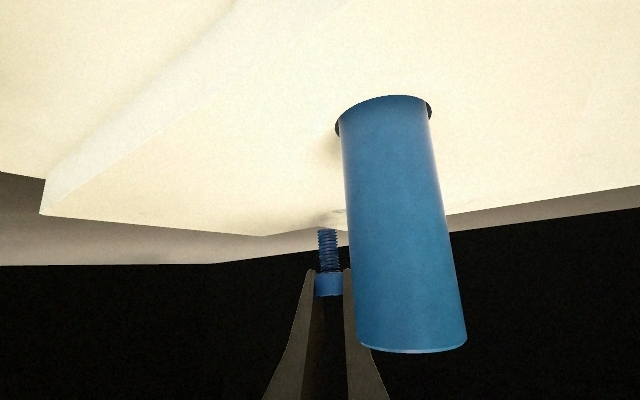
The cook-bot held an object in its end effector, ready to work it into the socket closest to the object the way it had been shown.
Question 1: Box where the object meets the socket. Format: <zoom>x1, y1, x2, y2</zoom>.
<zoom>270, 190, 420, 340</zoom>
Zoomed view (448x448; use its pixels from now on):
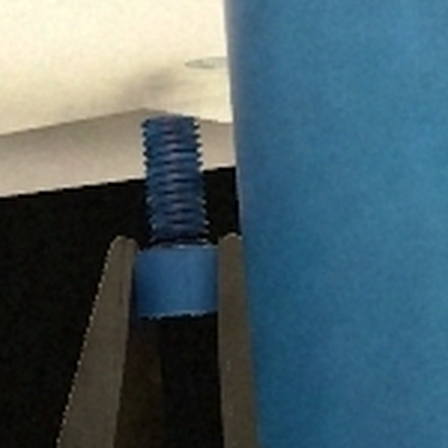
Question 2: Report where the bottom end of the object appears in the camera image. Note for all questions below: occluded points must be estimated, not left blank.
(170, 122)
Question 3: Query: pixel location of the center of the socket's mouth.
(215, 64)
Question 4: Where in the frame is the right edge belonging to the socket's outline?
(247, 61)
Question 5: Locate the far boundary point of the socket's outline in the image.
(215, 70)
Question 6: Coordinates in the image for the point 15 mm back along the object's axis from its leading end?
(178, 233)
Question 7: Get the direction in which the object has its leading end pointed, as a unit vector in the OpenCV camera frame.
[-0.07, -0.94, 0.32]
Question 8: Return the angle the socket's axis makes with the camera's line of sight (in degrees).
78°
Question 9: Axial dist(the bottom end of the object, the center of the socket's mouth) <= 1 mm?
no
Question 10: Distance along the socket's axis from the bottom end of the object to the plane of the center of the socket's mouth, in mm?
8.9 mm
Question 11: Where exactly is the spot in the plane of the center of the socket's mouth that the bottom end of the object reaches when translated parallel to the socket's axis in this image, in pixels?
(166, 60)
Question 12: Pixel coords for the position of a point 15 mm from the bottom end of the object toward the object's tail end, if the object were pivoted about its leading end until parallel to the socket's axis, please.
(177, 234)
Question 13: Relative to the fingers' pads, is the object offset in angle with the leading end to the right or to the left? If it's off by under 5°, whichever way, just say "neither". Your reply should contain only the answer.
neither
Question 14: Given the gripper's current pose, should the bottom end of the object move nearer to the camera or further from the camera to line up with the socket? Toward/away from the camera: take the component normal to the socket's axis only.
further
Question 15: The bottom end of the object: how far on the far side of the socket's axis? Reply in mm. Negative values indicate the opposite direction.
-5.0
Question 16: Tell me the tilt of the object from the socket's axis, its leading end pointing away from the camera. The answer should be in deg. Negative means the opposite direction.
4
